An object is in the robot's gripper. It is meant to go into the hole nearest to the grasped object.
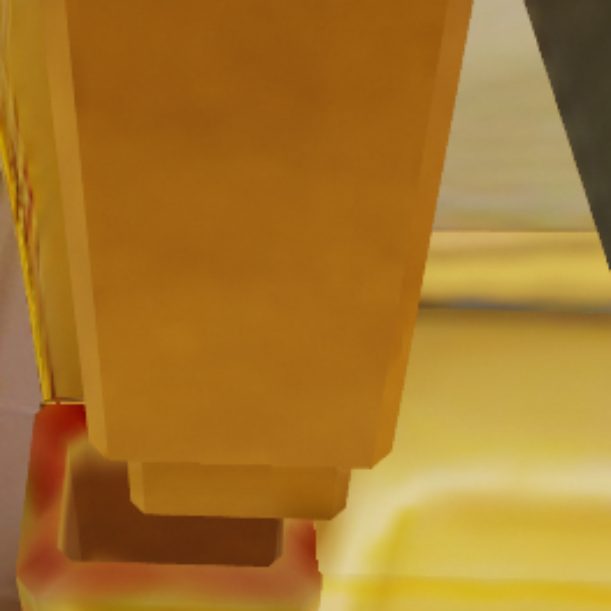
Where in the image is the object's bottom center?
(239, 455)
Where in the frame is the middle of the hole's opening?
(173, 496)
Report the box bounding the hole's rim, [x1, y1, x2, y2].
[54, 429, 285, 569]
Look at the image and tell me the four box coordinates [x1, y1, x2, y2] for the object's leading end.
[129, 393, 346, 520]
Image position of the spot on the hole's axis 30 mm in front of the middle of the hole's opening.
(170, 367)
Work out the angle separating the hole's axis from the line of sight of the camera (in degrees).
26 degrees
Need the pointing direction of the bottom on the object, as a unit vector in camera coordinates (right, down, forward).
[-0.01, 0.68, 0.73]
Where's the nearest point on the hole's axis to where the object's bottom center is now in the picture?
(173, 493)
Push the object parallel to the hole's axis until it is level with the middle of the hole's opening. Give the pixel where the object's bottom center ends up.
(239, 458)
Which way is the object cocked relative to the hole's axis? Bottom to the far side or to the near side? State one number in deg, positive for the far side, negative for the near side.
1
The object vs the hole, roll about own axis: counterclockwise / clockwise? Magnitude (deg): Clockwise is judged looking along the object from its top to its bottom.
0 degrees
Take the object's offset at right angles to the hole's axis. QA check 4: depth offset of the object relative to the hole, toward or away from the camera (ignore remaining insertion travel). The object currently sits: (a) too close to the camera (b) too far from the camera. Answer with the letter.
b
